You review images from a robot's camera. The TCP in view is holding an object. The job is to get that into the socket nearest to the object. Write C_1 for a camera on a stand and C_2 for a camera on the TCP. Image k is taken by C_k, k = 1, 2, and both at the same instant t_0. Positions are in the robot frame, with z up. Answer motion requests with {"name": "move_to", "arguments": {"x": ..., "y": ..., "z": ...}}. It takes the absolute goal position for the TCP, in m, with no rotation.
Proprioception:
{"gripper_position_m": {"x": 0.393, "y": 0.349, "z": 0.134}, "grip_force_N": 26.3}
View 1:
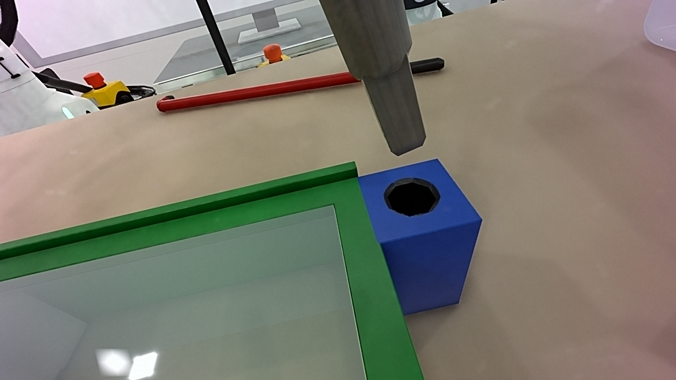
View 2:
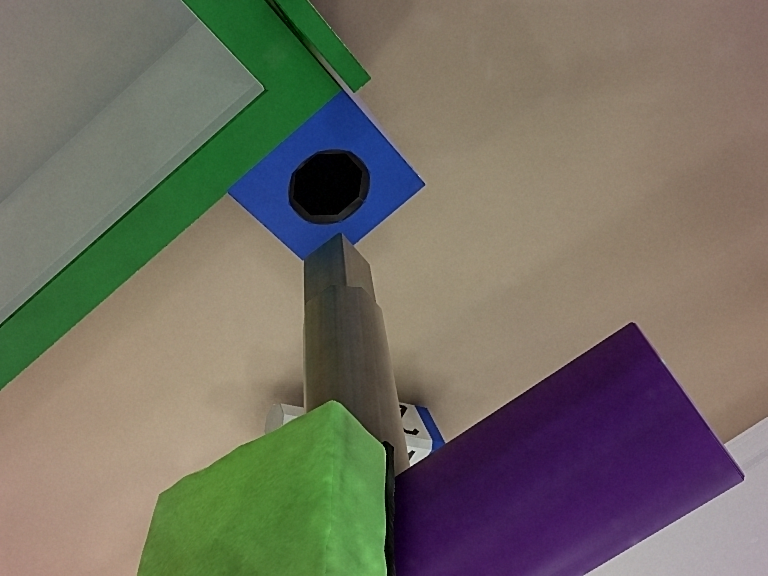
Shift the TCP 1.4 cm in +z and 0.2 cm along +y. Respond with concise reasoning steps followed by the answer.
Now at {"x": 0.393, "y": 0.349, "z": 0.134}
Move by {"x": 0.000, "y": 0.002, "z": 0.014}
x: 0.393 + 0.000 = 0.393
y: 0.349 + 0.002 = 0.351
z: 0.134 + 0.014 = 0.148
Answer: {"name": "move_to", "arguments": {"x": 0.393, "y": 0.351, "z": 0.148}}
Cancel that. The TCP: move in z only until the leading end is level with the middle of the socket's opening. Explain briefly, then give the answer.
Now at {"x": 0.393, "y": 0.349, "z": 0.134}
Move by {"x": 0.000, "y": 0.000, "z": -0.022}
x: 0.393 + 0.000 = 0.393
y: 0.349 + 0.000 = 0.349
z: 0.134 - 0.022 = 0.112
Answer: {"name": "move_to", "arguments": {"x": 0.393, "y": 0.349, "z": 0.112}}
